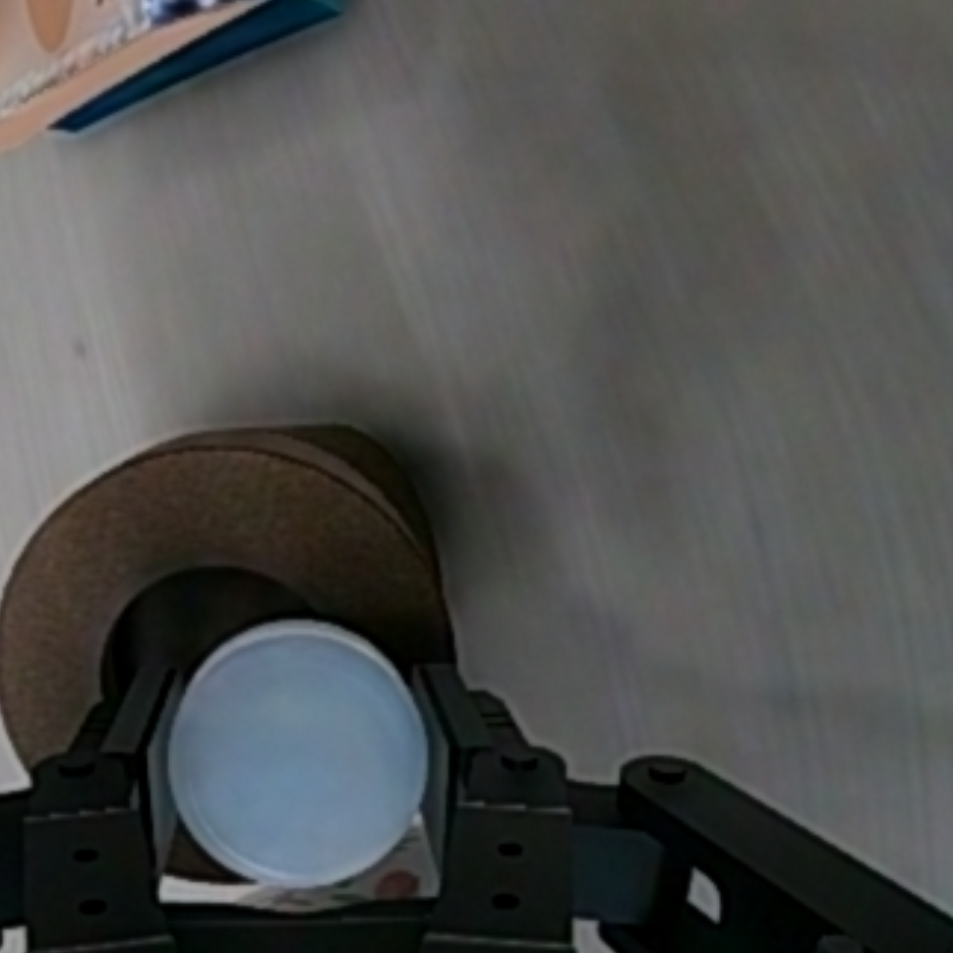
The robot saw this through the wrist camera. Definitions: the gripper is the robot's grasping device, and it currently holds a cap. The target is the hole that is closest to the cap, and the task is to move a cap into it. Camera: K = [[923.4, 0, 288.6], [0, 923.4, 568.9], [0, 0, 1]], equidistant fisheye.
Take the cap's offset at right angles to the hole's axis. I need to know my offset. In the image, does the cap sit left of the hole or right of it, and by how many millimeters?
Right of it, 14.7 mm
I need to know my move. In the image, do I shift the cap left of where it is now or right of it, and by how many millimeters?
Left of it, 14.7 mm
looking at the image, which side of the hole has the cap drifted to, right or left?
right
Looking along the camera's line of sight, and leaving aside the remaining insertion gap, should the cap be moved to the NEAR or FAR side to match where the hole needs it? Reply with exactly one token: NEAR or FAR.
NEAR
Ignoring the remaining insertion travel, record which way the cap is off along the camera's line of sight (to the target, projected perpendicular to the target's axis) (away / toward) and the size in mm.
Away, 4.6 mm
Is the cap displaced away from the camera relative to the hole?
Yes
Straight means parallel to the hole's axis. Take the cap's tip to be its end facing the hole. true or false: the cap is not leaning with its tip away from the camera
false
